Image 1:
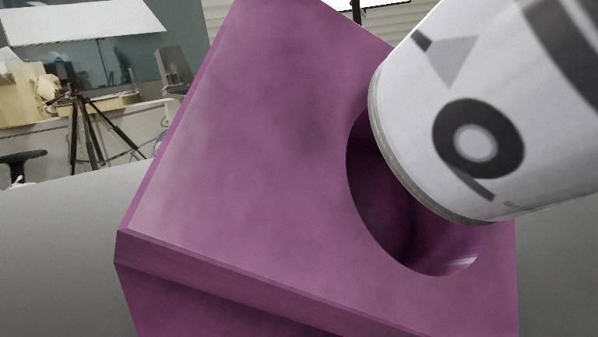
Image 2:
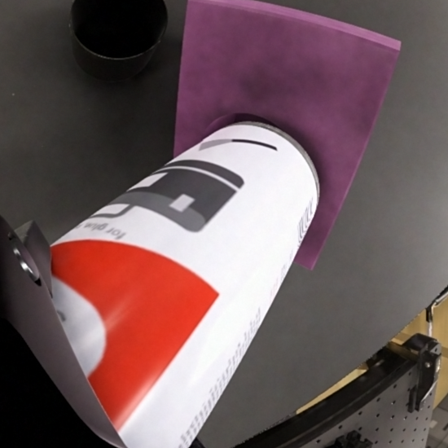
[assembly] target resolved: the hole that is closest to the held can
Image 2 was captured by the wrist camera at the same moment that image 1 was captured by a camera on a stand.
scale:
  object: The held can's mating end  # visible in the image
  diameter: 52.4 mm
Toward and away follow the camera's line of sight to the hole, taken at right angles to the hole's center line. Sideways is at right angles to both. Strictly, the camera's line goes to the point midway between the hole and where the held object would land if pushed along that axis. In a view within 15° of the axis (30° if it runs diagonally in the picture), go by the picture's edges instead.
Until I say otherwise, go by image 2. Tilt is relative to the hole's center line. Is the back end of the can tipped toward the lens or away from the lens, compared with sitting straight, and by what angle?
Toward the lens, 3.6°
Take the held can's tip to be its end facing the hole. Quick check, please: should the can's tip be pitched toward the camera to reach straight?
Yes
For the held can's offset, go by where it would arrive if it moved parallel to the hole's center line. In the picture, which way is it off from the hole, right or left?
right
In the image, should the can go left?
Yes
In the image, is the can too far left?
No
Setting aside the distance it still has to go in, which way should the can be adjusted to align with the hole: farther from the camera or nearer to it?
Farther
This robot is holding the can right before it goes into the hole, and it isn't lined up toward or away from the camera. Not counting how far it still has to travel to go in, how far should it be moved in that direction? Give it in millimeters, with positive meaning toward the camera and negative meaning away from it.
-8 mm
